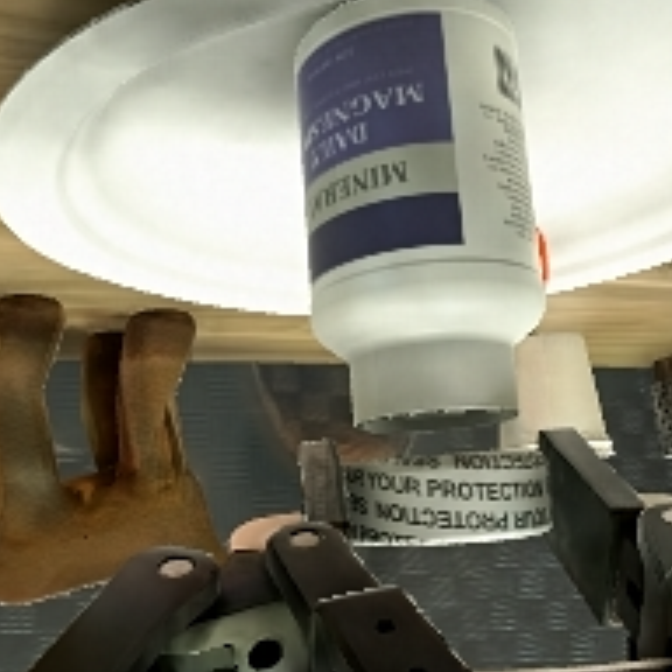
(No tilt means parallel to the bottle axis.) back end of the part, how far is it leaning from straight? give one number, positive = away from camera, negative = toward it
+4°
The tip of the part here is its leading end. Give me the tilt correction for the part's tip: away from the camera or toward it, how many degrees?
Away from the camera, 4°
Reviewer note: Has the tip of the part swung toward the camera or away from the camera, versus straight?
The tip has swung 4° toward the camera.
